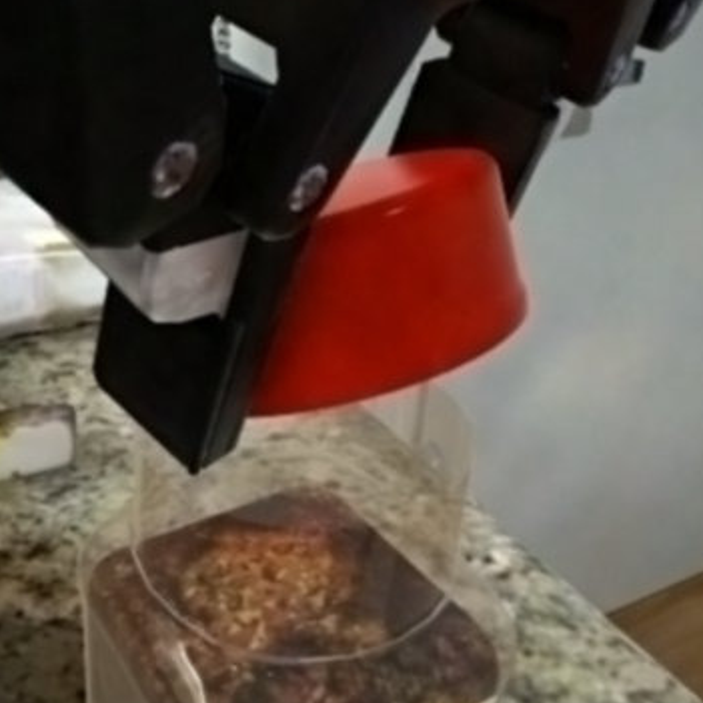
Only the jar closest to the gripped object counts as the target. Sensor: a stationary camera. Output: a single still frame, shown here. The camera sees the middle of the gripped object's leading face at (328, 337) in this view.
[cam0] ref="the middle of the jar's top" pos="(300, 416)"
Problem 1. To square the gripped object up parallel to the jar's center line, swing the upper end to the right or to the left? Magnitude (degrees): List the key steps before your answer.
Lower end at (328, 337)
10 mm back along its center line: (313, 274)
If it were straight, that would be at (333, 276)
The difference has a component of 20.5 px to the left
At about 6.93 px/mm, that's 20.5 / 6.93 = 3.0 mm
Its upper end leans asin(3.0 / 10) = 17° that way, so its lower end points to the right
=> right, 17 degrees
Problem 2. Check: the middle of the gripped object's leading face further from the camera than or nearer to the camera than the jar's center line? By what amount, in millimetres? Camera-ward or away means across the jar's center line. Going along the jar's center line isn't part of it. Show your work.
Lower end at (328, 337), jar at (300, 416)
Gap along the axis ≈ 11.4 mm
Pushed straight on, it lands at (323, 402)
Its miss has a component of 15.6 px further from the camera
Scale that way ≈ 3.54 px/mm
Offset = 15.6 / 3.54 = 4.4 mm
=> further, 4.4 mm
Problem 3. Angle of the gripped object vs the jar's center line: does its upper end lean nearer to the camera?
no
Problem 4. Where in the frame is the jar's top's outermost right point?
(474, 433)
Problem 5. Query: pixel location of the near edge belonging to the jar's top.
(289, 528)
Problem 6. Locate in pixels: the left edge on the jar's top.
(135, 400)
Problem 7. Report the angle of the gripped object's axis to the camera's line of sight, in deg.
73 degrees
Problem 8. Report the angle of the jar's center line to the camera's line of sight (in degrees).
57 degrees
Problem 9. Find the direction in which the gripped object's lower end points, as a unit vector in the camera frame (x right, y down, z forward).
[0.26, 0.94, 0.21]
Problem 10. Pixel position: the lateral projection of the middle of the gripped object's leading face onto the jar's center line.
(305, 350)
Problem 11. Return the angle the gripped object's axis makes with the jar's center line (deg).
20 degrees
